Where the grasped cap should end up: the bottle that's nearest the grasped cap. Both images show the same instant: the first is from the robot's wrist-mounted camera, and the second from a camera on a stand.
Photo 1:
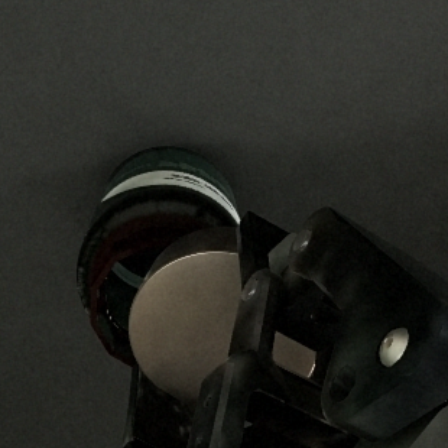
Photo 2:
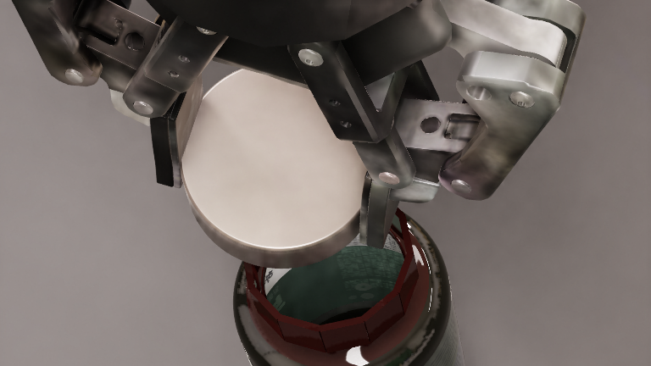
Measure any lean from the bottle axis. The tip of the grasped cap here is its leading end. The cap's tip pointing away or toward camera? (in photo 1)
toward

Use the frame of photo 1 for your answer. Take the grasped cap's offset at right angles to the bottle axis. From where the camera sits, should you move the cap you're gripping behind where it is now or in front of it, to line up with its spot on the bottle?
Behind

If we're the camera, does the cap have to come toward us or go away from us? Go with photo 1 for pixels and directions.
away from us

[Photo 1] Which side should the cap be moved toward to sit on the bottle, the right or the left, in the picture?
left

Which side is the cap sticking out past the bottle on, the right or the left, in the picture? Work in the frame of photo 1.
right
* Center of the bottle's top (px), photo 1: x=163, y=310
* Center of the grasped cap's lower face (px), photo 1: x=230, y=309
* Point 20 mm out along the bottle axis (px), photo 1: x=162, y=338
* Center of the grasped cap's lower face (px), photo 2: x=283, y=175
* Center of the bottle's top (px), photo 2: x=327, y=252
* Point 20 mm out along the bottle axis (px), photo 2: x=317, y=219
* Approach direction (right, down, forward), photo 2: [0.14, 0.47, 0.87]
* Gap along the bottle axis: 12.3 mm
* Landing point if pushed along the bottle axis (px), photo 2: x=289, y=195
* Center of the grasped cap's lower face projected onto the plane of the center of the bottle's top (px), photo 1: x=227, y=293

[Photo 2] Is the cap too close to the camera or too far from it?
Too far

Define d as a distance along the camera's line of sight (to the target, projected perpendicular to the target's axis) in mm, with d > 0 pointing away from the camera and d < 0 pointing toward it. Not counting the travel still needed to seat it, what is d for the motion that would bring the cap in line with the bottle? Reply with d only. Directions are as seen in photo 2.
-20.8
